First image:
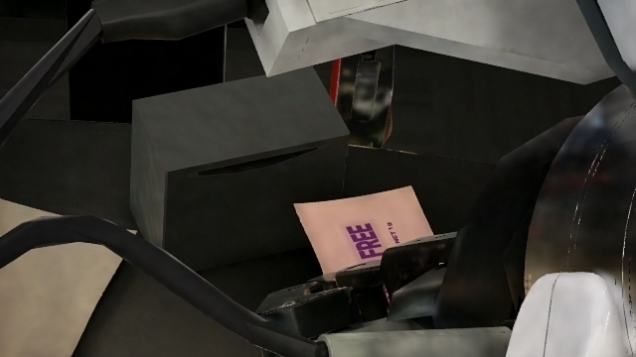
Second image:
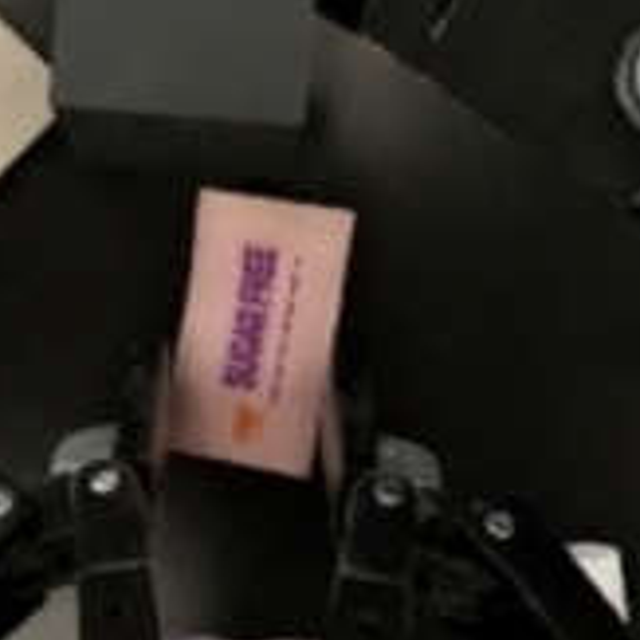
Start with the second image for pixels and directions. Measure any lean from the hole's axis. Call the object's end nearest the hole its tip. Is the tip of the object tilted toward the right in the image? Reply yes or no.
yes
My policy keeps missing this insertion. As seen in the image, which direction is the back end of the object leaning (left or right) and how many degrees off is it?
Left, 4.1 degrees
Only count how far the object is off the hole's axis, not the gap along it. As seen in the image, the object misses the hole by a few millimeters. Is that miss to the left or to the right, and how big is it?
To the right, 24.4 mm
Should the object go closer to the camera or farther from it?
Closer
